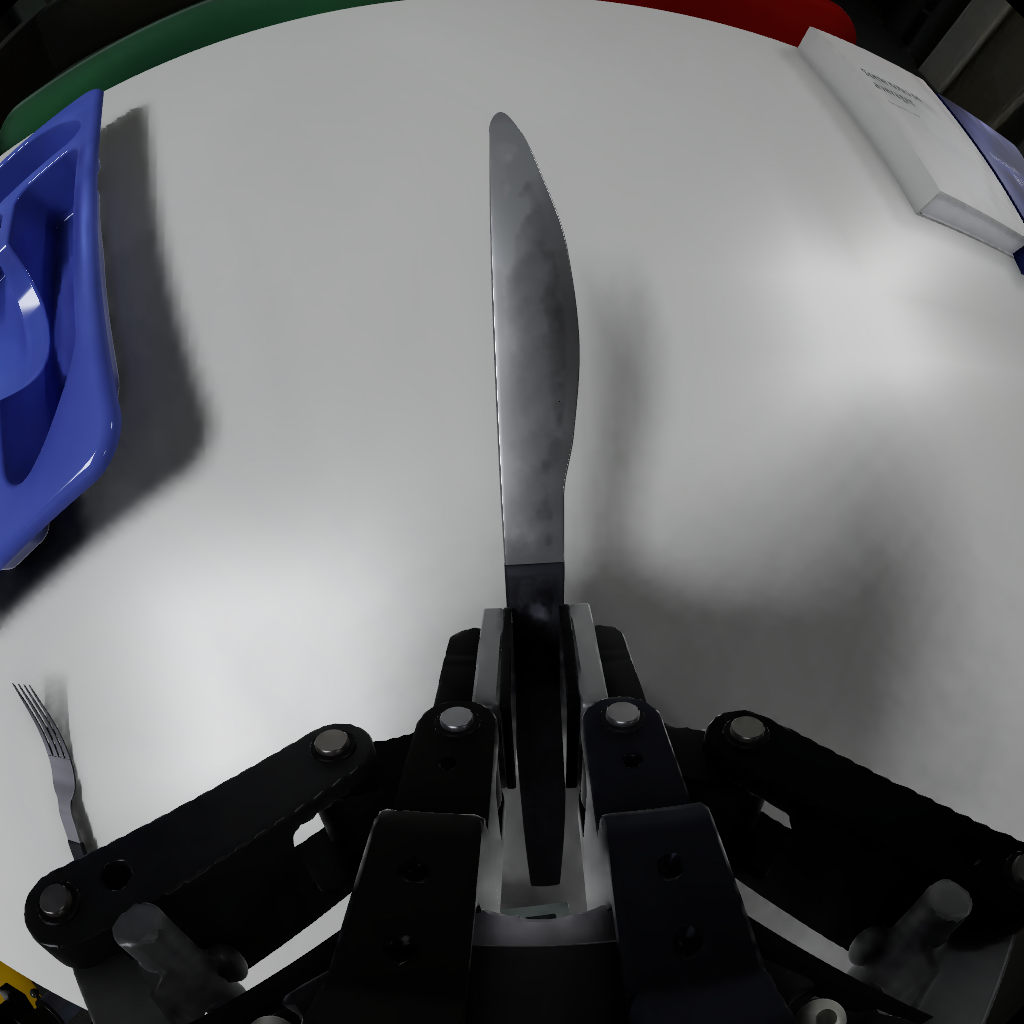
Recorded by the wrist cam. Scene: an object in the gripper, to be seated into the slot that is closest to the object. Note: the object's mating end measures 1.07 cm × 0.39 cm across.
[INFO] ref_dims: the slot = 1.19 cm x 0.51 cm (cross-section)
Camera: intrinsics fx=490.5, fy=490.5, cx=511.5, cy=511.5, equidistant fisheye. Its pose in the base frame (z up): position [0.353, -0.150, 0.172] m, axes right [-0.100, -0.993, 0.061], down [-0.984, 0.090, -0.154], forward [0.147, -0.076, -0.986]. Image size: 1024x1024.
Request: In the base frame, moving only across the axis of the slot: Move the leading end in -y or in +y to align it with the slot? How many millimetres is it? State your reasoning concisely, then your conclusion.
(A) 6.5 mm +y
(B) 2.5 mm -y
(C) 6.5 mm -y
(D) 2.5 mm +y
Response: Move right ≈ -2.1 mm, along [-0.05, -0.99, 0.09]
Move away from the camera ≈ -4.0 mm, along [0.47, -0.11, -0.87]
y: -2.1 × -0.99 + -4.0 × -0.11 = 2.5 mm
Answer: D
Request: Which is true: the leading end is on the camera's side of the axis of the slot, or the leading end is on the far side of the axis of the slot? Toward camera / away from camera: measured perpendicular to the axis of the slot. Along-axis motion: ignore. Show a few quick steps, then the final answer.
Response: Leading end at x=545, y=884, slot at x=540, y=921
Gap along the axis ≈ 25.5 mm
Pushed straight in, it lands at x=546, y=911
Its miss has a component of 9.1 px away from the camera
Scale that way ≈ 2.27 px/mm
Offset = 9.1 / 2.27 = 4.0 mm
Answer: Far side
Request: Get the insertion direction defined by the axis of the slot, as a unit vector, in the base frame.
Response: [-0.88, 0.00, -0.48]
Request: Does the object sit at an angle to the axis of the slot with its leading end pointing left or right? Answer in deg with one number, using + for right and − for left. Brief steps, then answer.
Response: Leading end at x=545, y=884
50 mm back along its center line: x=543, y=780
If it were straight, that would be at x=542, y=802
The difference has a component of 1.4 px right
At about 3.79 px/mm, that's 1.4 / 3.79 = 0.4 mm
Its rear end leans asin(0.4 / 50) = 0° that way
Answer: 0
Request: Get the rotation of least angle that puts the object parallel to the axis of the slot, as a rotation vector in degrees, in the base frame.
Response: [-1, -9, 1]
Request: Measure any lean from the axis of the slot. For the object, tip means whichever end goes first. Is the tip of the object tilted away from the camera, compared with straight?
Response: No
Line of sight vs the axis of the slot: 22°
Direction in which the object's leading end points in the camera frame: [0.05, 0.98, 0.18]
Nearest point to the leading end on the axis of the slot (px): x=539, y=894
